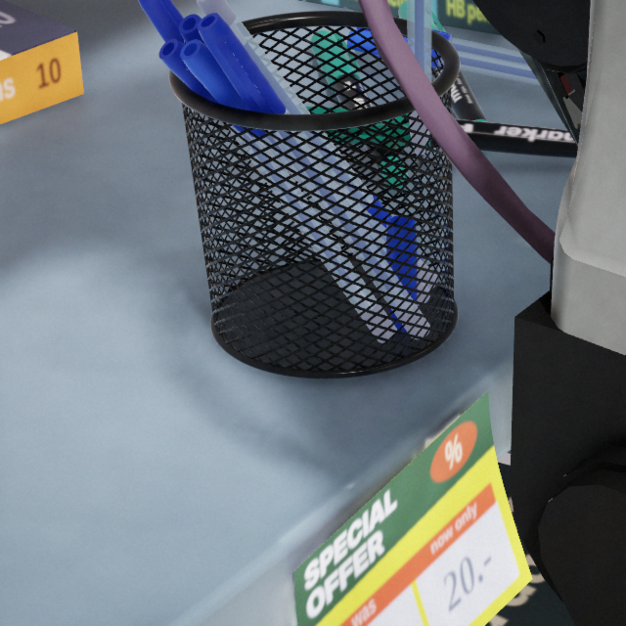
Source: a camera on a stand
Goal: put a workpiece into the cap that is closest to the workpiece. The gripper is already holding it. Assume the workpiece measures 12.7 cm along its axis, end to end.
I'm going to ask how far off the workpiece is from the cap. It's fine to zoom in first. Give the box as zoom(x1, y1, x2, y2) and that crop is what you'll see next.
zoom(320, 80, 490, 250)
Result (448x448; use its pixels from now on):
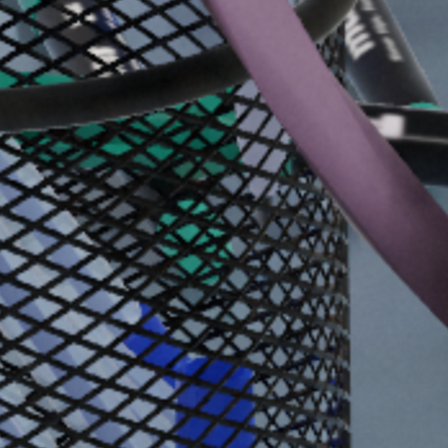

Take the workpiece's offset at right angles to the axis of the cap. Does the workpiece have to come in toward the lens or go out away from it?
in

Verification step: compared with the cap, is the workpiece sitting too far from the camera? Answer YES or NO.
YES

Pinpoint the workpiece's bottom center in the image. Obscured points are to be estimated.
(263, 234)

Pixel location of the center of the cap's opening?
(214, 370)

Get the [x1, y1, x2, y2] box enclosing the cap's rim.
[183, 357, 245, 383]

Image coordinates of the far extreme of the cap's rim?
(213, 357)

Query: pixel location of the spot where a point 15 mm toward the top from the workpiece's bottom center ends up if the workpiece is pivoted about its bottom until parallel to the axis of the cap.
(260, 121)

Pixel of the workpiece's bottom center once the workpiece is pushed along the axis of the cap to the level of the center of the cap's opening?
(267, 355)
